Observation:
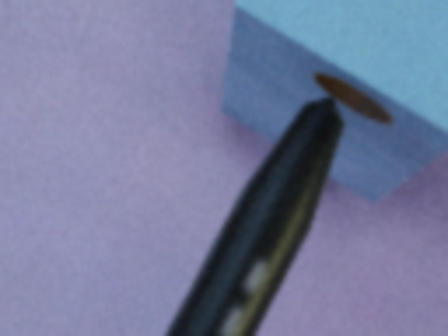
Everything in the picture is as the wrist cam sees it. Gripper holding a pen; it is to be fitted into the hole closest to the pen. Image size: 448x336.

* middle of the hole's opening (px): (352, 98)
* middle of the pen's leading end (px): (333, 96)
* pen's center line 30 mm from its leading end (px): (229, 297)
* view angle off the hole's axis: 78 degrees
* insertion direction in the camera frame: [0.53, -0.85, 0.01]
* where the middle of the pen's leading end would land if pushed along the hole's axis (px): (339, 86)
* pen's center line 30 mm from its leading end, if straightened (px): (213, 290)
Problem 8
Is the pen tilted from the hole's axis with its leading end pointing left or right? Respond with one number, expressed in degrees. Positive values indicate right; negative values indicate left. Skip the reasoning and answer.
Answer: -4
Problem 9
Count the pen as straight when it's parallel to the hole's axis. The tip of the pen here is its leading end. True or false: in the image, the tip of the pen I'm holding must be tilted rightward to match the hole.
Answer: True
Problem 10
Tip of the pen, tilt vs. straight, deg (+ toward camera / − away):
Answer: -4°
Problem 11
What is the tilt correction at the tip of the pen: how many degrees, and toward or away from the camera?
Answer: 4° toward the camera
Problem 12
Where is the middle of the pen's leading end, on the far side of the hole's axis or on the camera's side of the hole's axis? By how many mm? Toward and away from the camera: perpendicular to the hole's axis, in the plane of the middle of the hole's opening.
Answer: Hard to tell from this view: somewhere between 9.0 mm to the camera's side and 1.0 mm to the far side. I'd look again from closer, or from another side.
